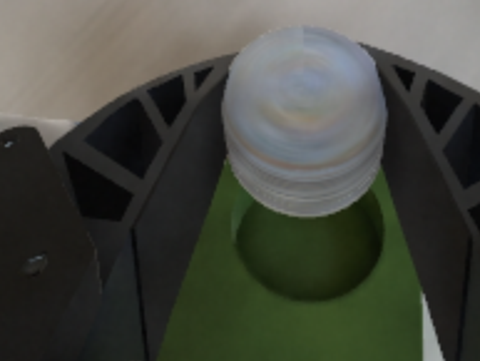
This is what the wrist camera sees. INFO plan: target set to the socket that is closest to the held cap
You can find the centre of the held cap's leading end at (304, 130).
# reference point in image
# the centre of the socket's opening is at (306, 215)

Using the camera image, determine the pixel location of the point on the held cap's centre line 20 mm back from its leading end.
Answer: (303, 88)
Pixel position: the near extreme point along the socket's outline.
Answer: (308, 302)
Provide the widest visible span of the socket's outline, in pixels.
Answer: 155 px
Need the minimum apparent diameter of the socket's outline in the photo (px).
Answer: 146 px
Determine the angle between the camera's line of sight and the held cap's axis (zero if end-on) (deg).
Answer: 27.1°
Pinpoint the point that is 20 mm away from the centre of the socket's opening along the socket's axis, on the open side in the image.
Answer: (306, 165)
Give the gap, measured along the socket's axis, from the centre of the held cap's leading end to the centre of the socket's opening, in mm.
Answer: 33.3 mm
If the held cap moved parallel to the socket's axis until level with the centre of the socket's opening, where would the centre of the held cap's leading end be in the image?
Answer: (305, 217)
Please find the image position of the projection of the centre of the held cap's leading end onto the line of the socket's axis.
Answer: (305, 129)
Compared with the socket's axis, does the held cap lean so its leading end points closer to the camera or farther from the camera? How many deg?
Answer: farther, 17.4°
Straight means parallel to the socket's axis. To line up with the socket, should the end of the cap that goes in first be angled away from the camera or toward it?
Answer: toward
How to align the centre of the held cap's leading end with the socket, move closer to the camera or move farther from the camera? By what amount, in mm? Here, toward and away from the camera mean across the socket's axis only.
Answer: farther, 0.6 mm
